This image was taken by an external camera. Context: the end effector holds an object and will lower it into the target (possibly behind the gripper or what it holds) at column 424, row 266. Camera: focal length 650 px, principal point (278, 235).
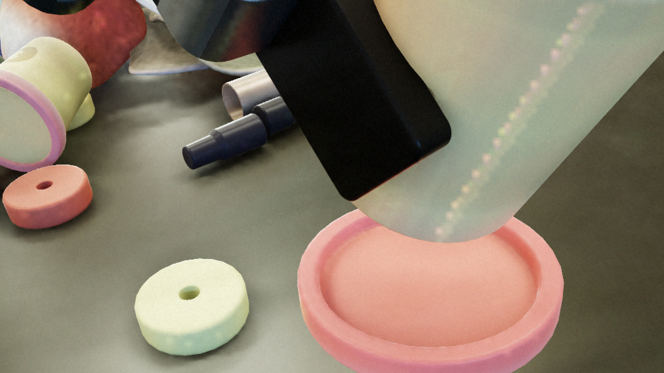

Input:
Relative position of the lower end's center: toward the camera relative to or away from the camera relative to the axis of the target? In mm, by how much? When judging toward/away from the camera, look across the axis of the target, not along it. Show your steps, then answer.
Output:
Lower end at (424, 161), target at (424, 266)
Gap along the axis ≈ 25.4 mm
Pushed straight in, it lands at (423, 265)
Its miss has a component of 0.4 px away from the camera
Scale that way ≈ 3.03 px/mm
Offset = 0.4 / 3.03 = 0.1 mm
So: 0.1 mm away

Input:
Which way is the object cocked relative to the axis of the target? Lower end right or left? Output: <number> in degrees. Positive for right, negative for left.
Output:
-17

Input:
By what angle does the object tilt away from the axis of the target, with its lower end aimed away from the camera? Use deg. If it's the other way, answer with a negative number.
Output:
16

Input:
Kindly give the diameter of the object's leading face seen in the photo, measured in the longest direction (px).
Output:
203

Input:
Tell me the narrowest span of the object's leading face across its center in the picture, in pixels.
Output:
143

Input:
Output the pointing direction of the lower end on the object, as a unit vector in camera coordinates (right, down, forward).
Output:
[-0.13, 0.57, 0.82]

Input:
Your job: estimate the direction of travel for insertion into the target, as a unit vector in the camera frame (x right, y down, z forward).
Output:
[0.12, 0.80, 0.59]

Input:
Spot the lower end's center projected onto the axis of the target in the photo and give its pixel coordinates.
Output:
(426, 162)

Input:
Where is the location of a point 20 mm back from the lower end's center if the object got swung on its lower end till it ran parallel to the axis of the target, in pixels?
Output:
(425, 59)
